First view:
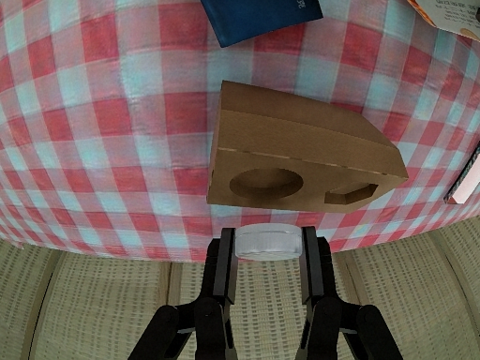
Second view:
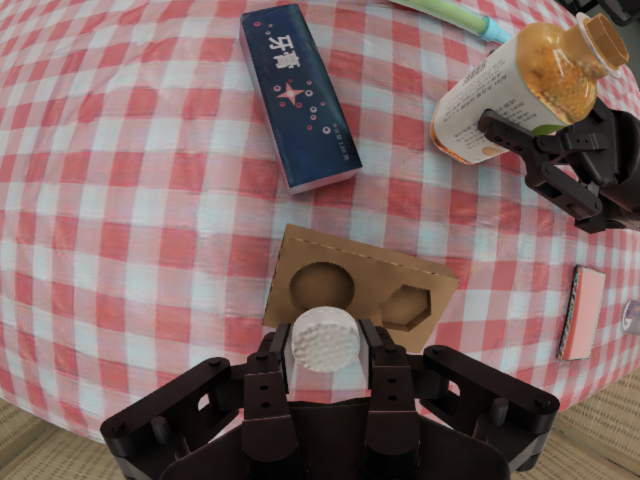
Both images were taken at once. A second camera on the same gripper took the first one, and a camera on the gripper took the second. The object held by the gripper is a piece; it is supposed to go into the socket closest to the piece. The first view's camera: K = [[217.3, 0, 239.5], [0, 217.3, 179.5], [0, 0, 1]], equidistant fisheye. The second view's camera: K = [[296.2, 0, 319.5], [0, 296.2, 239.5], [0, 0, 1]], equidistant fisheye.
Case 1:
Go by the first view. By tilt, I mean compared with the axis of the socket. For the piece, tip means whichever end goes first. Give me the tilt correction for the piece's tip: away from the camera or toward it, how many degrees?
Toward the camera, 1.8°

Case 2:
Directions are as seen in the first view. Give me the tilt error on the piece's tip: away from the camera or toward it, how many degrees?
Away from the camera, 1.8°

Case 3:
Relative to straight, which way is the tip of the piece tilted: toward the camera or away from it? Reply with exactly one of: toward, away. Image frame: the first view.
away

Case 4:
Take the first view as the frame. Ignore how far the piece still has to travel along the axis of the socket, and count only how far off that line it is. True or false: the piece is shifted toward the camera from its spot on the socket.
False

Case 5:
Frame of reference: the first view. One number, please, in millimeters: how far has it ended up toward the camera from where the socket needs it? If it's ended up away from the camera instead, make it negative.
-14 mm

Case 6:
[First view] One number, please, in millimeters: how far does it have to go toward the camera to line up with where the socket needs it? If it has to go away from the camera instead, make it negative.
+14 mm
